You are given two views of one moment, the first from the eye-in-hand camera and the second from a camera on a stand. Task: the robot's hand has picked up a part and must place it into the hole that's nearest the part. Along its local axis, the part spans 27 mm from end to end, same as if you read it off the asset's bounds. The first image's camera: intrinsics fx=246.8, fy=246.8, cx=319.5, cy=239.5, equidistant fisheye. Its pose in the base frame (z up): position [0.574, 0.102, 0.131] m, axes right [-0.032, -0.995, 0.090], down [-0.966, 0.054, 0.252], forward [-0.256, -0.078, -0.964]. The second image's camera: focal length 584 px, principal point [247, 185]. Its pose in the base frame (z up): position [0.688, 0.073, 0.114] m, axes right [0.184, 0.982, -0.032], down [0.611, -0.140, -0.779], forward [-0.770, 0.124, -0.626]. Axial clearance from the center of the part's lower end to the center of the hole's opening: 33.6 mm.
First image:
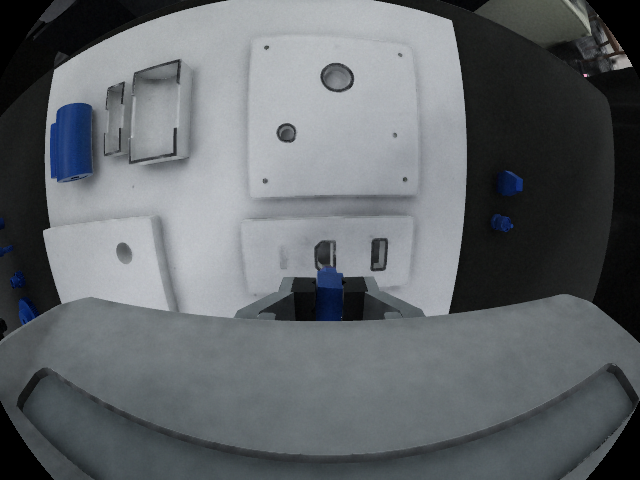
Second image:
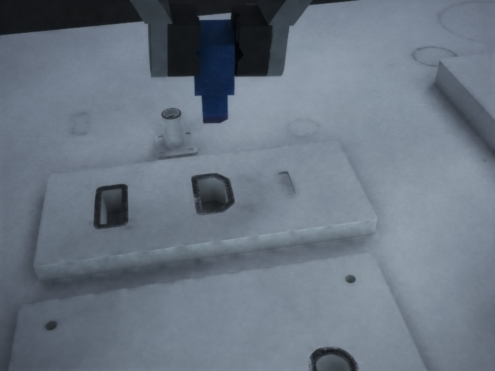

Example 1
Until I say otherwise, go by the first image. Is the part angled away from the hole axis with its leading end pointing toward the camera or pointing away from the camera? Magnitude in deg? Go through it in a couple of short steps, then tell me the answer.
If it were straight, the part would be seen about 25° from end-on
It's seen about 27° from end-on
Its rear end leans 27 - 25 = 2° away from the camera, so its leading end points toward the camera
=> toward, 2°
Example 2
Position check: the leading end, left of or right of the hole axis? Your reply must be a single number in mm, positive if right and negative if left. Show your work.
Leading end at [325, 281], hole at [325, 257]
Gap along the axis ≈ 33.6 mm
Pushed straight in, it lands at [320, 260]
Its miss has a component of 6.1 px left
Scale that way ≈ 1.52 px/mm
Offset = 6.1 / 1.52 = 4.0 mm
=> -4.0
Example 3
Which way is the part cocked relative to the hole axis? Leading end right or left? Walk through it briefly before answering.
Leading end at [325, 281]
20 mm back along its center line: [329, 300]
If it were straight, that would be at [330, 299]
The difference has a component of 1.6 px left
At about 2.19 px/mm, that's 1.6 / 2.19 = 0.7 mm
Its rear end leans asin(0.7 / 20) = 2° that way, so its leading end points right
=> right
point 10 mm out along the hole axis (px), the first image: [327, 262]
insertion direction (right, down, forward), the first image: [-0.09, -0.25, 0.96]
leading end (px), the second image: [215, 110]
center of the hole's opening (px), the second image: [213, 192]
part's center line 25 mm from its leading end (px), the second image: [212, 39]
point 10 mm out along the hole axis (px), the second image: [211, 171]
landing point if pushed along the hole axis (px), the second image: [221, 187]
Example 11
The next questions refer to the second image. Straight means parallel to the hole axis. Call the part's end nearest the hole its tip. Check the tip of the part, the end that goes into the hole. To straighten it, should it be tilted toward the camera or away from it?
Away from it
